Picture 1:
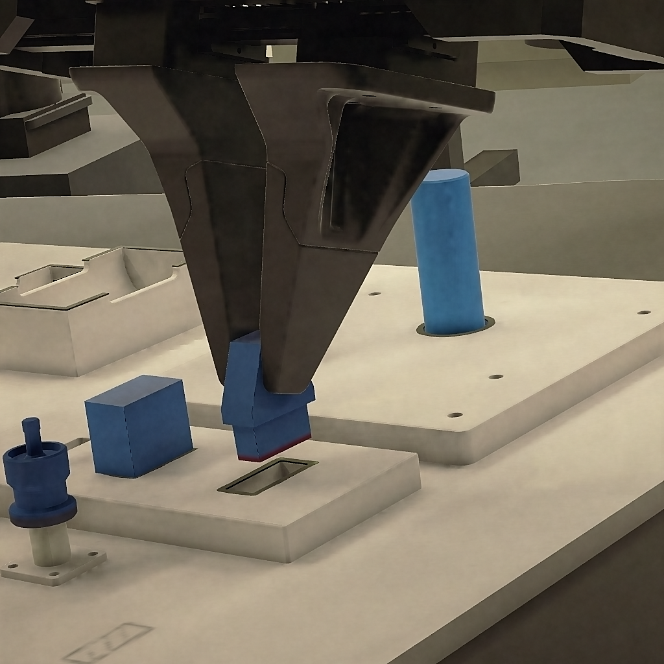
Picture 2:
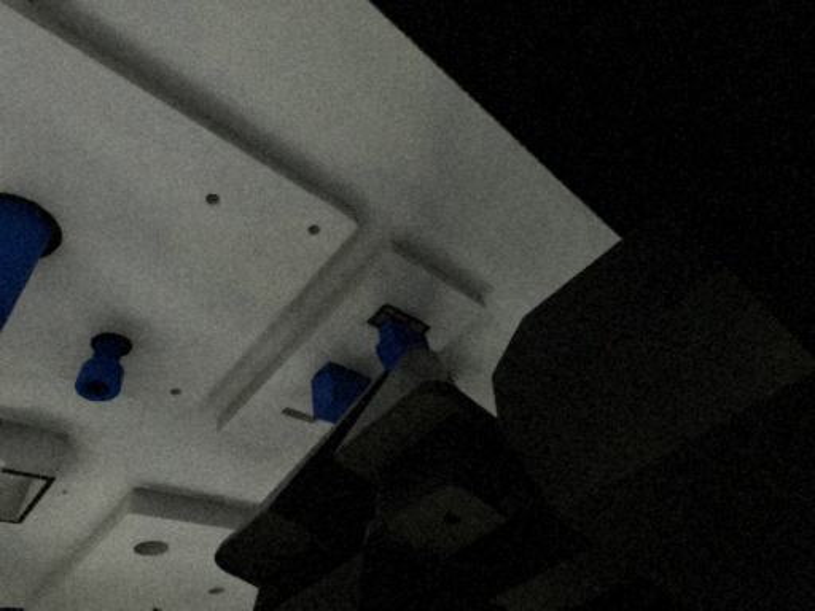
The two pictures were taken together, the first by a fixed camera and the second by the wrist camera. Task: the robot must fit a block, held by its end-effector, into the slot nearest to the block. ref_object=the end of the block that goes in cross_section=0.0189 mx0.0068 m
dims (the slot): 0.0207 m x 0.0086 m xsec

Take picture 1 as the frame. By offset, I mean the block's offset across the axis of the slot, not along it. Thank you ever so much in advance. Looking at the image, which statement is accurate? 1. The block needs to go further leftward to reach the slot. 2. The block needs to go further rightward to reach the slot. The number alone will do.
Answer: 1
